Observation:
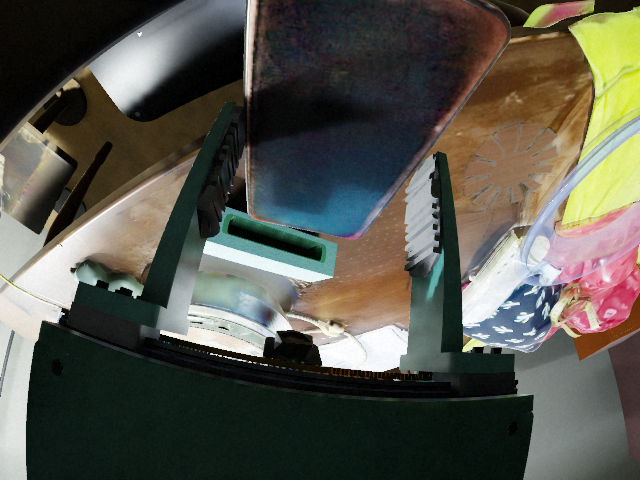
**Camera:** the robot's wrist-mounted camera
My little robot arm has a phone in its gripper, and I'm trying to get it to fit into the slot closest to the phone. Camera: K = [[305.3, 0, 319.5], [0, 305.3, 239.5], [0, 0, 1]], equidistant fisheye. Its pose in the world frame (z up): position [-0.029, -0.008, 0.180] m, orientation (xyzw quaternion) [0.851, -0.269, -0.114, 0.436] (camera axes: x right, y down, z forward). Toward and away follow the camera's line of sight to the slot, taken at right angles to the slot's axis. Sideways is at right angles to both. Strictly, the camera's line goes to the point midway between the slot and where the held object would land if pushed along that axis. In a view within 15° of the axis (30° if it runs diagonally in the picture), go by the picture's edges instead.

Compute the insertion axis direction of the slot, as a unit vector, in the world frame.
[-0.86, -0.39, -0.34]

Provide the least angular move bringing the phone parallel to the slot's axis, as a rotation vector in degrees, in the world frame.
[8, -1, -19]

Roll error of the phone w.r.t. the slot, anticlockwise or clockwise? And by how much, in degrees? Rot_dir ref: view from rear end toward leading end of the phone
1° clockwise

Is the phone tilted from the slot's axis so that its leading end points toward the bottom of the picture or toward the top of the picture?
Down

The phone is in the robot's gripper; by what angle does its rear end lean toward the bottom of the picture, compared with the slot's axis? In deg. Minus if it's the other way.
-17

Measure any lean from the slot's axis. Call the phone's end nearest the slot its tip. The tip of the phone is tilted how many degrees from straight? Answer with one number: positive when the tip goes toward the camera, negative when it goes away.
-12°

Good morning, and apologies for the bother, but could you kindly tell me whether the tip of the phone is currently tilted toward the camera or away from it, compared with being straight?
Away
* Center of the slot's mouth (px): [277, 239]
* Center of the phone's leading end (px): [304, 225]
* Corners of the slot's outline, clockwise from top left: [231, 215], [323, 245], [320, 261], [226, 233]
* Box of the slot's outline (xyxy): [226, 215, 323, 261]
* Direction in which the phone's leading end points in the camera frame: [-0.18, 0.37, 0.91]
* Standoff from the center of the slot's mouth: 43.3 mm
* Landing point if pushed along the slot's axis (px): [278, 240]
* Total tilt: 21°
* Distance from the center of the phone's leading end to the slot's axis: 0.6 mm
